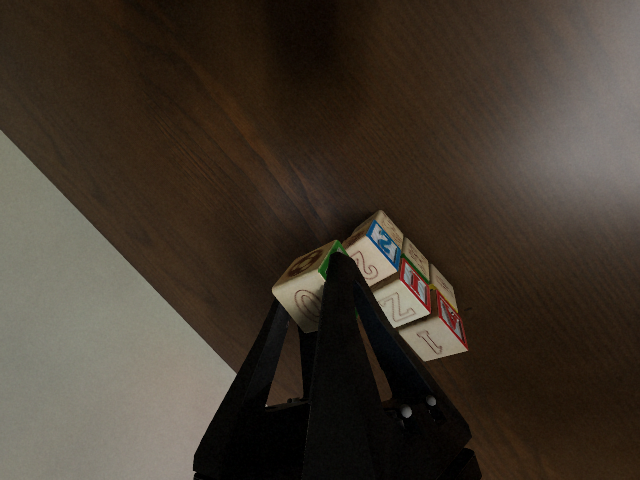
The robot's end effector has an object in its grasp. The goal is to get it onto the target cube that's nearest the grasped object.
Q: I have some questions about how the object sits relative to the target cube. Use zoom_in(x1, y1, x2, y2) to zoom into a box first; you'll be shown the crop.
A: zoom_in(270, 160, 470, 360)
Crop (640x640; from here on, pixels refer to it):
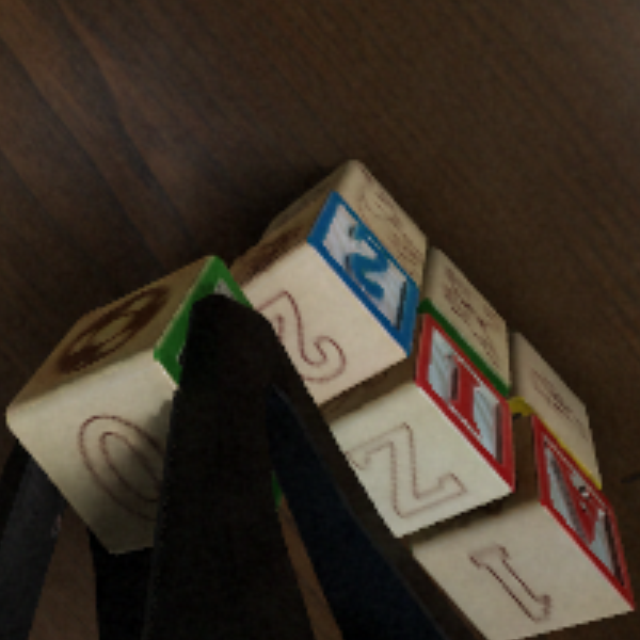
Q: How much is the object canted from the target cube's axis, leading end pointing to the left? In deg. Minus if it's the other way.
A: 3
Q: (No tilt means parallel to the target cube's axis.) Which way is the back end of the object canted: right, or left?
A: It's canted right.
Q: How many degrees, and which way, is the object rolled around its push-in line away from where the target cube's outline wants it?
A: 10° clockwise.
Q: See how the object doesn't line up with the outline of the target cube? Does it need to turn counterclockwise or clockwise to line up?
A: counterclockwise
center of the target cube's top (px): (297, 338)
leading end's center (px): (193, 350)
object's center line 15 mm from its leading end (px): (165, 403)
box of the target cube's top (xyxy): [196, 240, 410, 423]
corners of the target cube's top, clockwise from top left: (196, 320), (308, 240), (410, 357), (288, 423)
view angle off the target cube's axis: 33°
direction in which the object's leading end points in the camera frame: [0.34, -0.45, 0.83]
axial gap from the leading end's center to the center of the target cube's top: 18.7 mm
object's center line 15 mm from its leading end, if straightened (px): (162, 399)
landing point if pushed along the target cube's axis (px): (224, 302)
